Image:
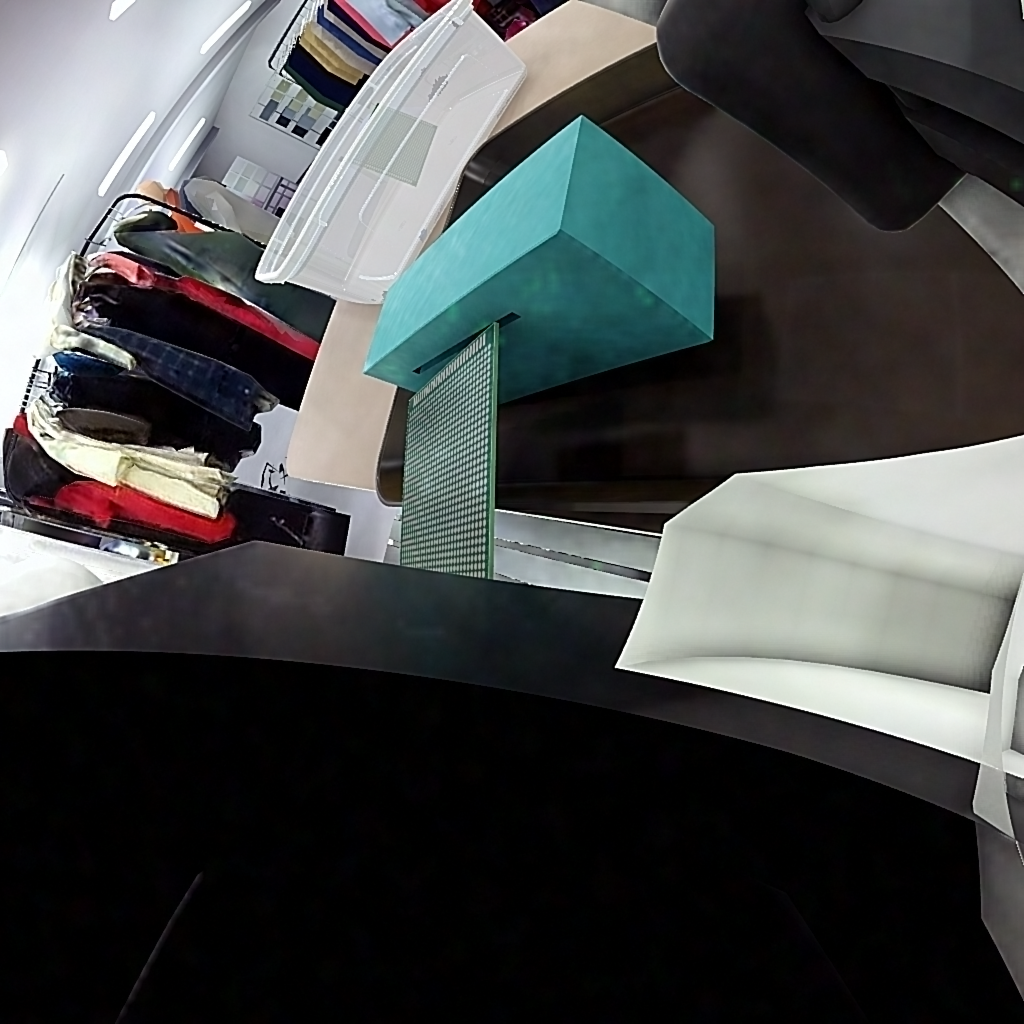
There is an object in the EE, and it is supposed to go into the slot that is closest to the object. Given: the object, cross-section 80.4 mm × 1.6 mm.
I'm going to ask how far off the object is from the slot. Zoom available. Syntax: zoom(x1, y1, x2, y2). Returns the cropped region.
zoom(230, 250, 590, 610)
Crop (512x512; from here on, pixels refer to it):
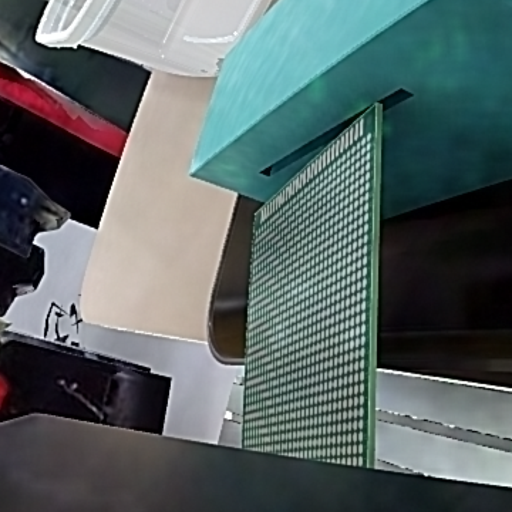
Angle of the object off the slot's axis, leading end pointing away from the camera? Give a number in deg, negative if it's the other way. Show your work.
If it were straight, the object would be seen about 68° from end-on
It's seen about 64° from end-on
Its tail end leans 68 - 64 = 4° nearer to the camera, so its leading end points further from the camera
Final answer: 4
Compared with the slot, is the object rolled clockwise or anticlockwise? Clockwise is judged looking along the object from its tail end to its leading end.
Anticlockwise
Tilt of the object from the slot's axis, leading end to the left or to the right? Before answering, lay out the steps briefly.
Leading end at [307, 166]
50 mm back along its center line: [298, 342]
If it were straight, that would be at [267, 340]
The difference has a component of 30.0 px to the right
At about 3.82 px/mm, that's 30.0 / 3.82 = 7.9 mm
Its tail end leans asin(7.9 / 50) = 9° that way, so its leading end points to the left
Final answer: Left
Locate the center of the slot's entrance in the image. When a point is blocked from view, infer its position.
[323, 139]
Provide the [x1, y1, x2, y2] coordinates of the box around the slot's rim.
[259, 88, 414, 176]
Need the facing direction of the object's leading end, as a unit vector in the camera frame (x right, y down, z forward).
[0.01, -0.99, 0.17]
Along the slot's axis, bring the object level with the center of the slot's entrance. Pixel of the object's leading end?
[314, 138]
